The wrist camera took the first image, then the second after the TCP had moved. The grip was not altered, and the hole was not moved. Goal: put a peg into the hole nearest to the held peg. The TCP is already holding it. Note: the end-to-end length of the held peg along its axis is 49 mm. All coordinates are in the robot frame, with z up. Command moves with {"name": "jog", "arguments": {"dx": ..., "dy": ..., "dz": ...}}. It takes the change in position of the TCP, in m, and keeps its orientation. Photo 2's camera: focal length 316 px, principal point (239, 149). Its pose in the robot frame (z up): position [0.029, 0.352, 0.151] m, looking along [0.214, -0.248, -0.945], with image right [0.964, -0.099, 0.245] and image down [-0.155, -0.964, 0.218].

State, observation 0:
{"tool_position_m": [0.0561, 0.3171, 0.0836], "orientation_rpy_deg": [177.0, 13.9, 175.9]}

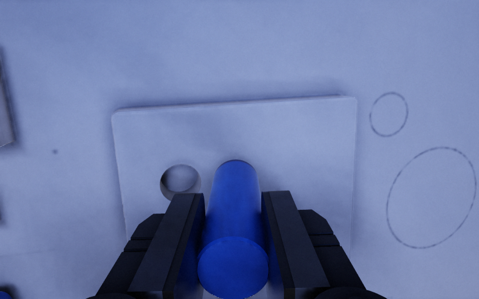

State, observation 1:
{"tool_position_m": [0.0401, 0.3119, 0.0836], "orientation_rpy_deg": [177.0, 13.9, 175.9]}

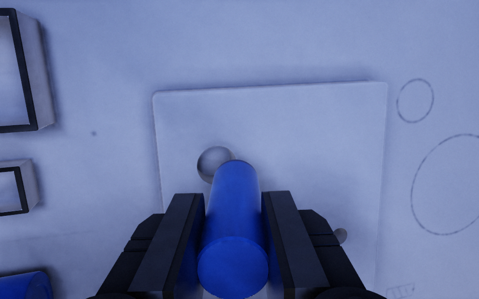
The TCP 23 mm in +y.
{"name": "jog", "arguments": {"dx": 0.0000, "dy": 0.0230, "dz": 0.0000}}
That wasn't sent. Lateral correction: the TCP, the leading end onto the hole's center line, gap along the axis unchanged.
{"name": "jog", "arguments": {"dx": -0.0029, "dy": 0.0000, "dz": 0.0000}}
